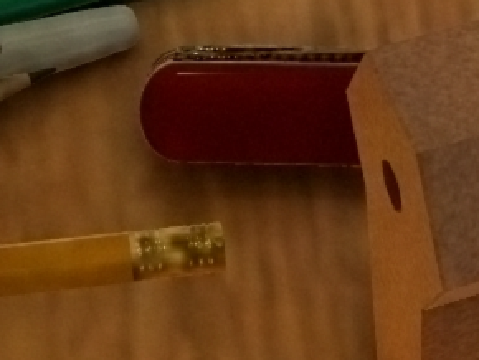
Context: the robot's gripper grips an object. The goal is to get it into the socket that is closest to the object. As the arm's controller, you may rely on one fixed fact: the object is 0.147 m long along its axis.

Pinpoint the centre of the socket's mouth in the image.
x=391, y=186
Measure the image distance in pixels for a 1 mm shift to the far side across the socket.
1.4
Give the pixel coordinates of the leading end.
x=222, y=246
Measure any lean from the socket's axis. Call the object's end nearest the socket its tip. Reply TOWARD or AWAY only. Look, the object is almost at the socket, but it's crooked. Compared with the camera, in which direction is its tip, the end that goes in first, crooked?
TOWARD
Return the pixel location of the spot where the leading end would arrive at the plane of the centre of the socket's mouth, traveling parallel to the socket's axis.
x=389, y=198
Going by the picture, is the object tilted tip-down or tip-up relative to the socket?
tip-down
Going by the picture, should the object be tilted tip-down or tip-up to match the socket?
tip-up
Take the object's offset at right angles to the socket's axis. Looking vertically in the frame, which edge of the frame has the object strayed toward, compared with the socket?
The bottom edge
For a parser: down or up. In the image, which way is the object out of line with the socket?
down
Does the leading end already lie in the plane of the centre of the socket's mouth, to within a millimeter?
No
